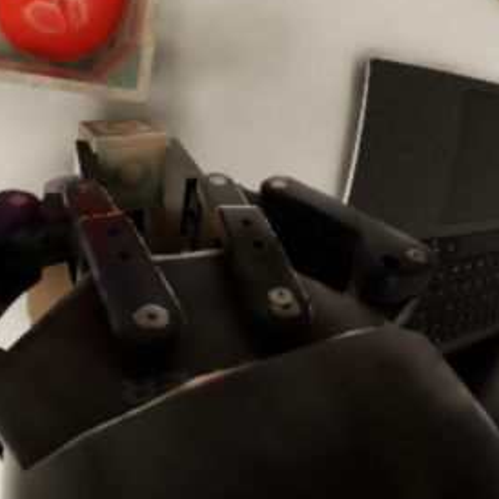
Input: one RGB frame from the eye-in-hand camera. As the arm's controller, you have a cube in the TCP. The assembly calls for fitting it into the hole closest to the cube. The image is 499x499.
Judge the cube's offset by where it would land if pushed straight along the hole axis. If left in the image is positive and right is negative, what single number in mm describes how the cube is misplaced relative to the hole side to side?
-2.7 mm

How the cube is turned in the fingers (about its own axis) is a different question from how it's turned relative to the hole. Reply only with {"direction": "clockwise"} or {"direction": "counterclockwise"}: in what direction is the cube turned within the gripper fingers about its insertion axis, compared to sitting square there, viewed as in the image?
{"direction": "counterclockwise"}

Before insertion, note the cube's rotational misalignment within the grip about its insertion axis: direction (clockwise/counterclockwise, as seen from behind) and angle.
Counterclockwise, 7°

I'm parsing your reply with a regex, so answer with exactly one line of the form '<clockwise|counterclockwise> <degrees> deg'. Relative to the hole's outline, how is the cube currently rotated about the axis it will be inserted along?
counterclockwise 9 deg

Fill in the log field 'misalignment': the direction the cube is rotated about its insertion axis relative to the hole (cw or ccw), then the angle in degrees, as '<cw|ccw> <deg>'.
ccw 9

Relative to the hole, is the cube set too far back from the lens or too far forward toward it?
Too far back from the lens, 8.0 mm.

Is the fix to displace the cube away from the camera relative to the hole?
No
